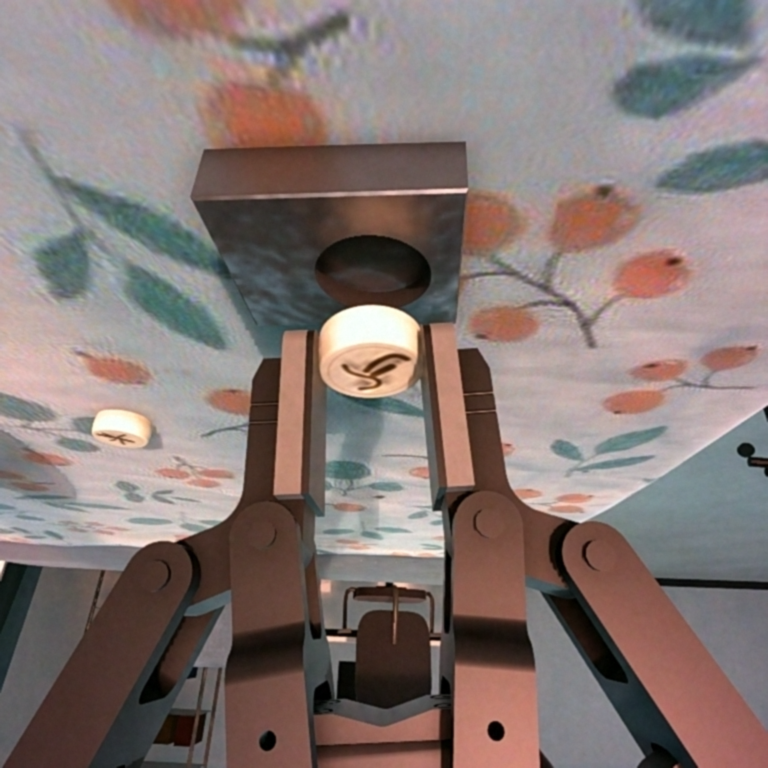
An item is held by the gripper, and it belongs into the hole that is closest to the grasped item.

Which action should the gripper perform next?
Swing the item's back end 4 degrees left and 5 degrees away from the camera, pivoting on its leading end. Move the item 7.3 mm toward the camera. Then push it straight in.
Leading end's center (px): [370, 337]
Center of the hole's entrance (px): [372, 276]
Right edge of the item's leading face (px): [421, 337]
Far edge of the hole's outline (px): [370, 310]
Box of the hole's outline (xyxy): [314, 235, 431, 310]
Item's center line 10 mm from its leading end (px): [371, 372]
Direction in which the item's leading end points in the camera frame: [-0.04, -0.85, 0.53]
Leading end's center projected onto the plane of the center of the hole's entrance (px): [373, 295]
